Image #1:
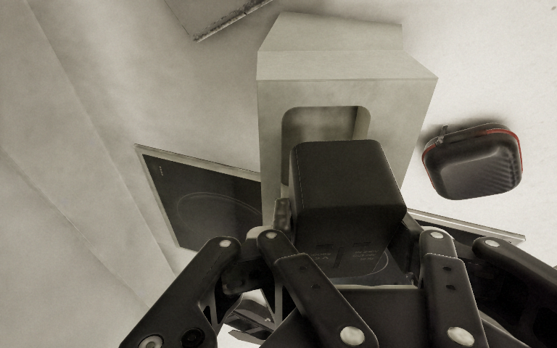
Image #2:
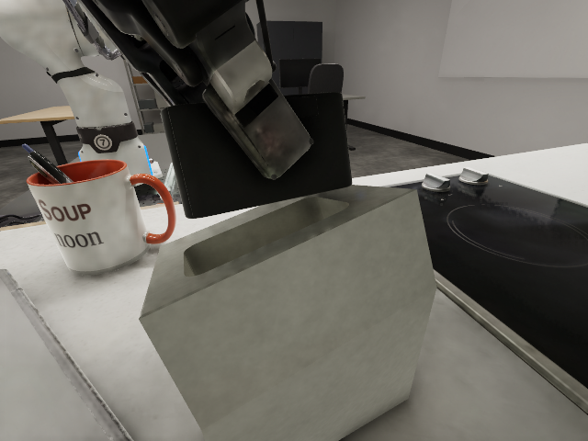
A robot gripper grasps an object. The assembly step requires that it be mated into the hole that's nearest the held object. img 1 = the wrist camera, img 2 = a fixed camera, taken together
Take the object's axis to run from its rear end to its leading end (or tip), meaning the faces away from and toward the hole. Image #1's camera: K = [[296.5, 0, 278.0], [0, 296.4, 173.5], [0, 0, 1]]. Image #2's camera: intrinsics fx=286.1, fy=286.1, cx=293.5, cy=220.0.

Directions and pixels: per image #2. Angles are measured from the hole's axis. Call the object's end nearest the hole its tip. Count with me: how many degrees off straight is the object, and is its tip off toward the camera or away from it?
3 degrees, toward the camera.
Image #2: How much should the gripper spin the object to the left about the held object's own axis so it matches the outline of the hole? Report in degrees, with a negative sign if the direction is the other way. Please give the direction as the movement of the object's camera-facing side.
1
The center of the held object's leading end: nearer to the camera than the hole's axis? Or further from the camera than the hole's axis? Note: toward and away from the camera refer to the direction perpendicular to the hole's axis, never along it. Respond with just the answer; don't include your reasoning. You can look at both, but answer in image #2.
further
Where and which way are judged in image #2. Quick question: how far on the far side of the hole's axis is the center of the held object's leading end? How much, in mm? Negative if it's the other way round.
4.5
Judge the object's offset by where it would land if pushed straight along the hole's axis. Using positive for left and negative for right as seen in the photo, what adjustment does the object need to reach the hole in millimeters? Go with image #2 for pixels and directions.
+6.8 mm
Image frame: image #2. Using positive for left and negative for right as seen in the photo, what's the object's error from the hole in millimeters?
-6.8 mm
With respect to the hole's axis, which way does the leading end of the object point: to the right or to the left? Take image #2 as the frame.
left
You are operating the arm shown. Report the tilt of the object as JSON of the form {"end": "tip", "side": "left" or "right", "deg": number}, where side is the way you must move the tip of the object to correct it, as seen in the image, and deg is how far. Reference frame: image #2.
{"end": "tip", "side": "right", "deg": 10}
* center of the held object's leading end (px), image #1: (328, 187)
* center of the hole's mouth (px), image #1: (321, 164)
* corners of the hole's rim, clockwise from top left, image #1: (281, 106), (373, 105), (351, 207), (280, 209)
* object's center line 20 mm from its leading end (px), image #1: (334, 215)
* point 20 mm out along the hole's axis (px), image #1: (326, 185)
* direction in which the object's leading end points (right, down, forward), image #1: [-0.05, -0.75, 0.66]
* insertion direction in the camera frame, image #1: [-0.04, -0.62, 0.78]
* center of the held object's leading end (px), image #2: (266, 197)
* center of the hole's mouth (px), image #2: (262, 228)
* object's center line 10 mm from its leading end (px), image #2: (262, 177)
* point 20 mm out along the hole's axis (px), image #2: (247, 189)
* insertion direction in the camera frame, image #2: [0.31, 0.91, 0.28]
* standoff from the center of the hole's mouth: 12.6 mm
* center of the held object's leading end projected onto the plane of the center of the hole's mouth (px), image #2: (274, 221)
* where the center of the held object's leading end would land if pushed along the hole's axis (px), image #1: (325, 173)
